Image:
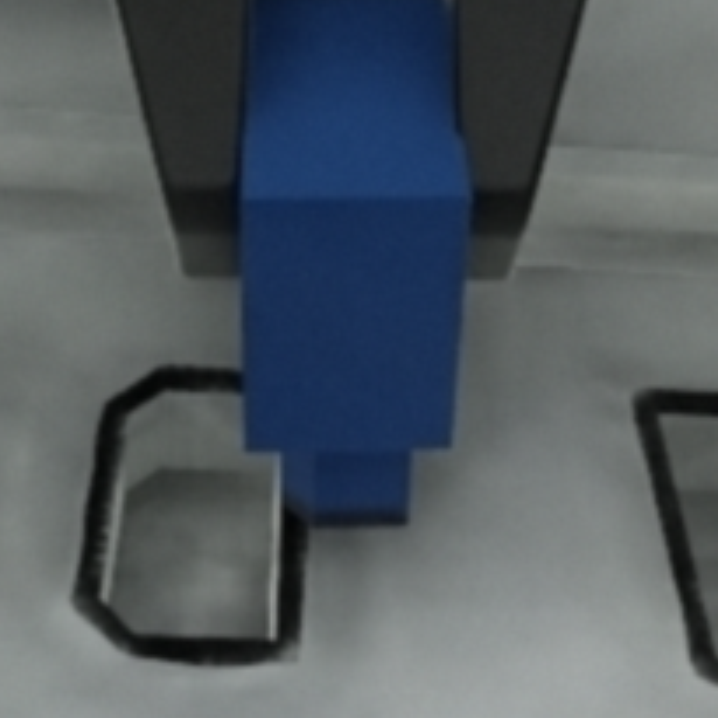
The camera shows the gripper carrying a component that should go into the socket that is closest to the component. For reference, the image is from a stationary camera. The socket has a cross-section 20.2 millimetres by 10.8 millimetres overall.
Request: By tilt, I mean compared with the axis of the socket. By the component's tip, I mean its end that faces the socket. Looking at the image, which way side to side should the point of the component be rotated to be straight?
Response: Left
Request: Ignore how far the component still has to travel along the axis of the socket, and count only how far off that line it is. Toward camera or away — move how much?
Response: 2.4 mm toward the camera.
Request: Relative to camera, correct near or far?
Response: Near
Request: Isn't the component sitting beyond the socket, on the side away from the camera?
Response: Yes
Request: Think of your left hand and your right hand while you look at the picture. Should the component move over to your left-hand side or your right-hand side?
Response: It should move over to the left-hand side.
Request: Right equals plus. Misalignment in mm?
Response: 8.7 mm
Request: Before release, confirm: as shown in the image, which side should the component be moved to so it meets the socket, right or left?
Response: Left
